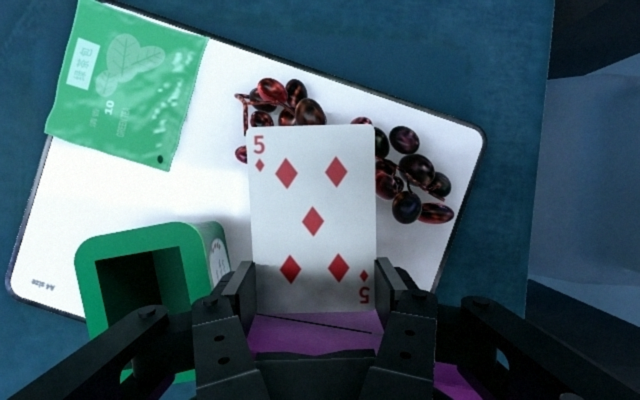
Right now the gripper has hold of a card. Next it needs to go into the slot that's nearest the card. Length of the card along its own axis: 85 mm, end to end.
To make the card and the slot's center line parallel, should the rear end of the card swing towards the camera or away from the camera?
Away
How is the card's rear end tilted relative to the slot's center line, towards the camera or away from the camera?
Towards
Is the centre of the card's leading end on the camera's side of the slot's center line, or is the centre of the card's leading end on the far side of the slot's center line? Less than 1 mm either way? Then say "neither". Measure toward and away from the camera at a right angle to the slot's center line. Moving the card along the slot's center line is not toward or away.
Camera's side
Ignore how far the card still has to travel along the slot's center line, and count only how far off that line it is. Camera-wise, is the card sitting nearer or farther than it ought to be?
nearer
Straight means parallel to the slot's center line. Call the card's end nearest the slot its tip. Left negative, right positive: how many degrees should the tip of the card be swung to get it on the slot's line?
-11°
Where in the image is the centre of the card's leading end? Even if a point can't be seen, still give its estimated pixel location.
(316, 312)
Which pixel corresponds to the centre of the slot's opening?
(314, 323)
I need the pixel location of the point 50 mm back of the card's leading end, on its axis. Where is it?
(312, 205)
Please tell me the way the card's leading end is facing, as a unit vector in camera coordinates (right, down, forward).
[0.03, 0.99, 0.11]
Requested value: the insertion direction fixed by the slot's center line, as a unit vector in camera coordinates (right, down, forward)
[-0.17, 0.98, 0.05]
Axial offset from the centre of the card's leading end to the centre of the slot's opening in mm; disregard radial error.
8 mm
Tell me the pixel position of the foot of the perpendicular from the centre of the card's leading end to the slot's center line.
(316, 306)
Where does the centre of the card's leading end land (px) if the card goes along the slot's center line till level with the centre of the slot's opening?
(313, 329)
